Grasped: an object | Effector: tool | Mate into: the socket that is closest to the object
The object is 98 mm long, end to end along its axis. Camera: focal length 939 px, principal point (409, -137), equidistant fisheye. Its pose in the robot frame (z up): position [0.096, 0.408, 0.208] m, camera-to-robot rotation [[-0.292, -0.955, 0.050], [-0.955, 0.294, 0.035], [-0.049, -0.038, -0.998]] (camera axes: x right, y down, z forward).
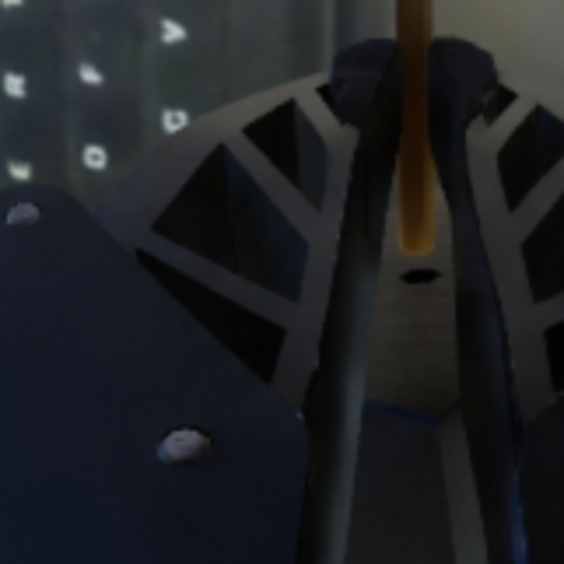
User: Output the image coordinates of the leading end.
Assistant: (416, 247)

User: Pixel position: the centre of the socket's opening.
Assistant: (420, 276)

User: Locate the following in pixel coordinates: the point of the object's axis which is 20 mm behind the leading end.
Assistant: (415, 116)

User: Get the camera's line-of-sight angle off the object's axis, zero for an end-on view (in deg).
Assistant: 59

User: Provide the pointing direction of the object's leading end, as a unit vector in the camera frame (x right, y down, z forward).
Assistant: [0.01, 0.99, 0.14]

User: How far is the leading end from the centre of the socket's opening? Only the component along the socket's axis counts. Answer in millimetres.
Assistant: 3 mm

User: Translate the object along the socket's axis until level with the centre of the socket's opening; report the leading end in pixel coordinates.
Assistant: (419, 270)

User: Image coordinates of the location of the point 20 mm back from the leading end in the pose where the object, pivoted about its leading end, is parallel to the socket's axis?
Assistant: (399, 108)

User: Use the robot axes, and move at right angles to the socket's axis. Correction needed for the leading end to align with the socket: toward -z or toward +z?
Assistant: +z

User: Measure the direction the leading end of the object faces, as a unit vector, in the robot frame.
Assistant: [-0.94, 0.29, -0.17]

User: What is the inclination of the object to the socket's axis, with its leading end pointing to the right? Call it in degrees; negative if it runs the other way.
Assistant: -5

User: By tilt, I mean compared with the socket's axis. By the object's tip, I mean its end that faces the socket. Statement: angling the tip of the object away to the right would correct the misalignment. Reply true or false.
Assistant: true

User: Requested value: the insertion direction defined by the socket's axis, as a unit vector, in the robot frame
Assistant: [-0.98, 0.18, 0.00]

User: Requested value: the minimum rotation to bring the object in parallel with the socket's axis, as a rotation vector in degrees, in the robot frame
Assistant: [2, 10, 6]

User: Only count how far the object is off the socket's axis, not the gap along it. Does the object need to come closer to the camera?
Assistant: Yes.

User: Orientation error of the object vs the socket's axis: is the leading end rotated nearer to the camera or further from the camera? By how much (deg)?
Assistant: 11° further
